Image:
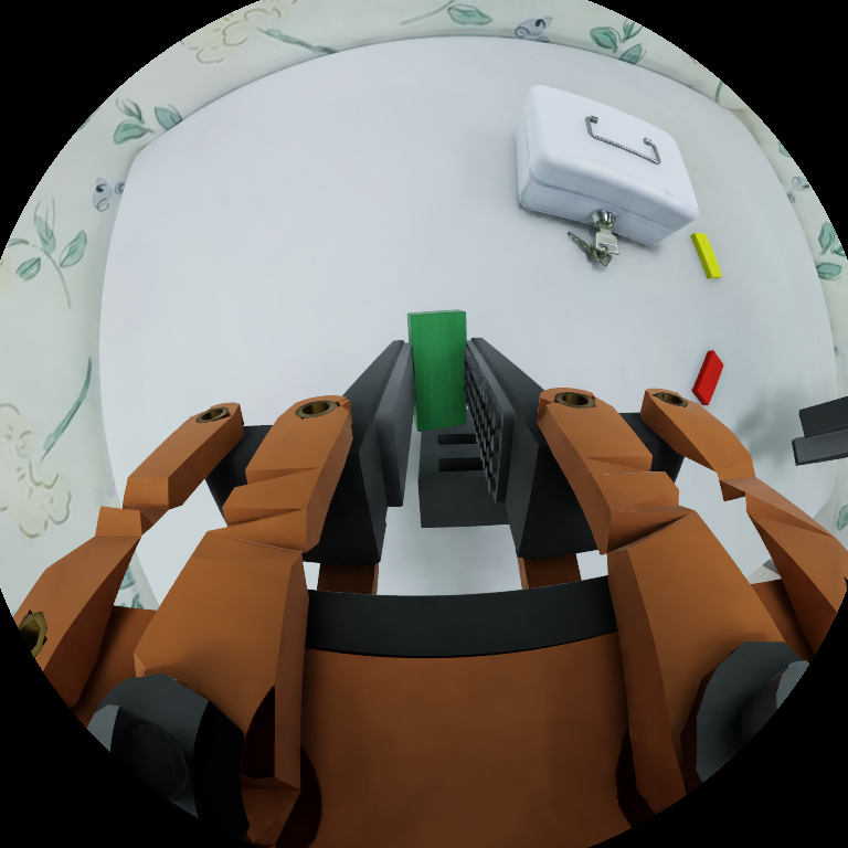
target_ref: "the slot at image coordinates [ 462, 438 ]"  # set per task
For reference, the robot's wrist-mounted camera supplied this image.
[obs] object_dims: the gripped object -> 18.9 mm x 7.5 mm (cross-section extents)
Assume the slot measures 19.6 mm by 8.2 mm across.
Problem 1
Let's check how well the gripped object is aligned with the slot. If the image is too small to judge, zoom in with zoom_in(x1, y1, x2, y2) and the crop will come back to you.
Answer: zoom_in(340, 280, 540, 480)
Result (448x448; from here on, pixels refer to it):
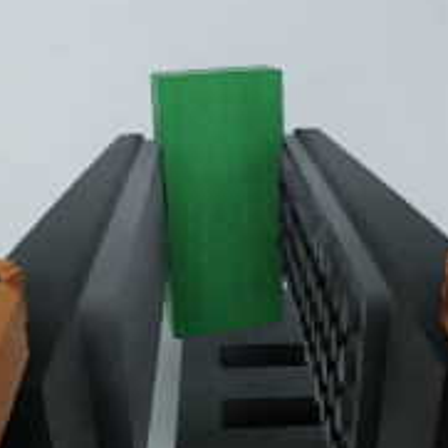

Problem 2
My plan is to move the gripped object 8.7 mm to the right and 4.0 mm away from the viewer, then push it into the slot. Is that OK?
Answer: Not yet. Turn the gripped object 14.6° clockwise, as seen from its tail end. Then make that move, and slide it straight in.

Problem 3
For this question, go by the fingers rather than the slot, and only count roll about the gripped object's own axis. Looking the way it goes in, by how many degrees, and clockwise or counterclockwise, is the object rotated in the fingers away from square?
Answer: It's rotated 14.4° counterclockwise away from square.

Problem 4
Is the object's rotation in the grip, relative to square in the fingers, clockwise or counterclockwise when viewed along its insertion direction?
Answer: Counterclockwise

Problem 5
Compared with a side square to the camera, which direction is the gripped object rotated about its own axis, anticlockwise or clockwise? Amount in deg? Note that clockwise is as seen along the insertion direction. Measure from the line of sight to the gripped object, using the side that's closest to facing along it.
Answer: 15.2° anticlockwise

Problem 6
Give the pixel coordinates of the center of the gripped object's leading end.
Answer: (224,322)

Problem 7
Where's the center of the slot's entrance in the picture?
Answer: (273,355)

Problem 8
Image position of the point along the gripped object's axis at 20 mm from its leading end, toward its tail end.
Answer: (221,210)

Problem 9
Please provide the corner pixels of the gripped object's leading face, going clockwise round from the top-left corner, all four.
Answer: (165,320), (269,305), (284,323), (174,341)

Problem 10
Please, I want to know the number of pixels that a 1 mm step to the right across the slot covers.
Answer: 5.5

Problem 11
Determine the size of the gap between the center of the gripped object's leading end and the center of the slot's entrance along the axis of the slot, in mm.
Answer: 8.9

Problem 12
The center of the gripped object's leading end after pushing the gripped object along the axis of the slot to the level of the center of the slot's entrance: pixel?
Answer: (225,366)

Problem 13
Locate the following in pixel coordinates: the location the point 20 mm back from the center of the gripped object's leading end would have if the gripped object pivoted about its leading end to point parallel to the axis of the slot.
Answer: (221,211)
